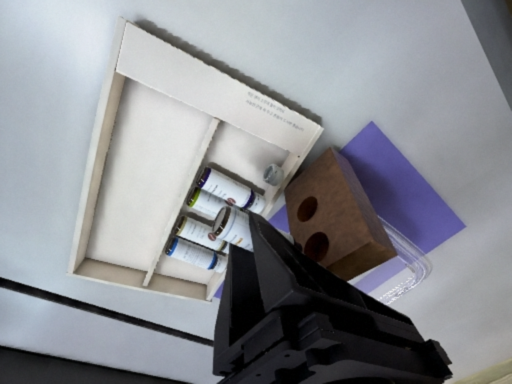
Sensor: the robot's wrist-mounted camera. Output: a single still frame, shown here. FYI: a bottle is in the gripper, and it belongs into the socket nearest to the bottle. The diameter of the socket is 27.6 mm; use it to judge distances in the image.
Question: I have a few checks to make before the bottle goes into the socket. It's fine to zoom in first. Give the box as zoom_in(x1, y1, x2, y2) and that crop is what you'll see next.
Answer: zoom_in(210, 180, 400, 370)
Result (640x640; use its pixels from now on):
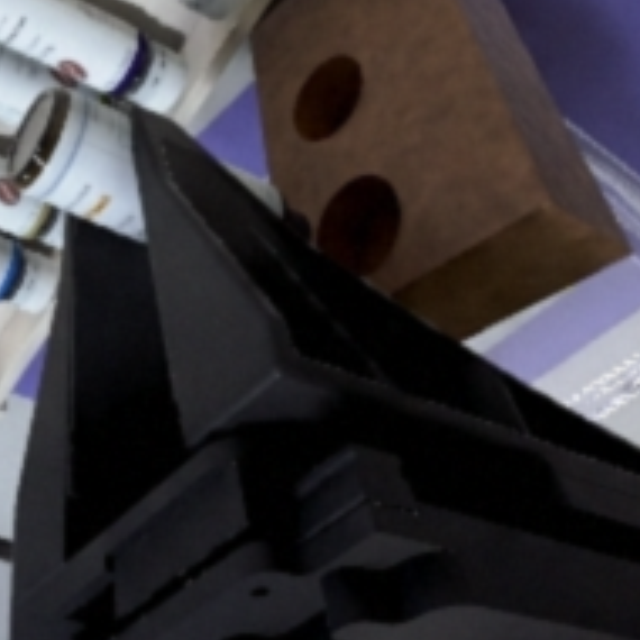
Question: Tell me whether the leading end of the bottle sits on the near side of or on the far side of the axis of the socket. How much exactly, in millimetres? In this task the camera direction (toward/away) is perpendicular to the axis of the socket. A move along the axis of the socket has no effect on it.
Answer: Far side, 3 mm
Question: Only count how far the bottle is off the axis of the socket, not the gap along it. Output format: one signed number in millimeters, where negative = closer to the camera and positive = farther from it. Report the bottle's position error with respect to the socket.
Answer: 3
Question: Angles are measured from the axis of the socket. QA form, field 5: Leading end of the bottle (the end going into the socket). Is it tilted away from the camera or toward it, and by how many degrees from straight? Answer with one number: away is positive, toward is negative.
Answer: -3°
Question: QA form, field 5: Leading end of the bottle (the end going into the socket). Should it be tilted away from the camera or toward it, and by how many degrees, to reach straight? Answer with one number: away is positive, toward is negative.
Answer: 3°
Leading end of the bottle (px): [287, 247]
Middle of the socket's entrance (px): [356, 227]
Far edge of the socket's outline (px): [322, 212]
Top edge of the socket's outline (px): [378, 175]
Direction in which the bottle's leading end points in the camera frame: [0.83, 0.43, 0.34]
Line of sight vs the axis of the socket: 49°
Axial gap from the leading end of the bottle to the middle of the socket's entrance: 14 mm
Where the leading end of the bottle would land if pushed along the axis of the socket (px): [329, 266]
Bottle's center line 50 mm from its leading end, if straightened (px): [115, 167]
